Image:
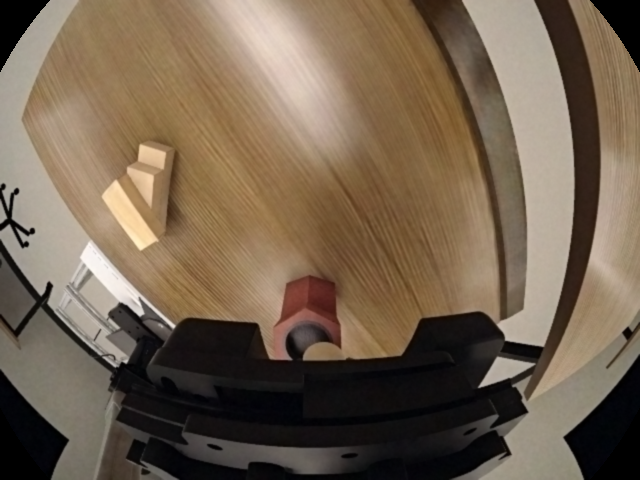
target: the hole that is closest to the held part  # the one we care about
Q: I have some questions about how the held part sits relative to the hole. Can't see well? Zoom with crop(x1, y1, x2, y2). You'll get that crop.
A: crop(270, 300, 390, 420)
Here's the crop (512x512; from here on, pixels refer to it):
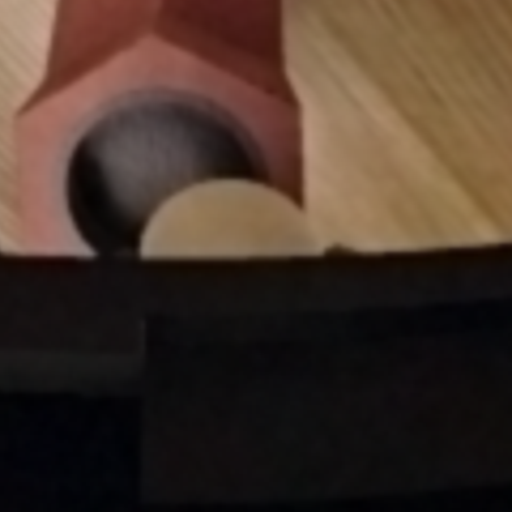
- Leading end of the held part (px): (230, 258)
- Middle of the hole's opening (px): (161, 193)
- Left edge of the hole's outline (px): (64, 189)
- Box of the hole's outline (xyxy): [65, 100, 257, 280]
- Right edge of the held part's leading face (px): (321, 257)
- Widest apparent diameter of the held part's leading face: 180 px
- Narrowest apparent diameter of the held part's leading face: 155 px
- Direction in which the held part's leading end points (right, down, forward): [-0.02, 0.00, 1.00]
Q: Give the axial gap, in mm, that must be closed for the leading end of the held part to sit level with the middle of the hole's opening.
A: Can't tell exactly from this far: about 10 to 29 mm. A closer look would help.
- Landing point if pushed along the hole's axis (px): (228, 234)
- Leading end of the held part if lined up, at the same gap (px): (158, 214)
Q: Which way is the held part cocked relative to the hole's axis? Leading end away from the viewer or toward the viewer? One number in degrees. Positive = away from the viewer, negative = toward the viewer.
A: -8
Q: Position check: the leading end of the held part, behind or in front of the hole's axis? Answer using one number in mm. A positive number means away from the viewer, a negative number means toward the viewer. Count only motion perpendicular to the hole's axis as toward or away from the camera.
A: 7.6
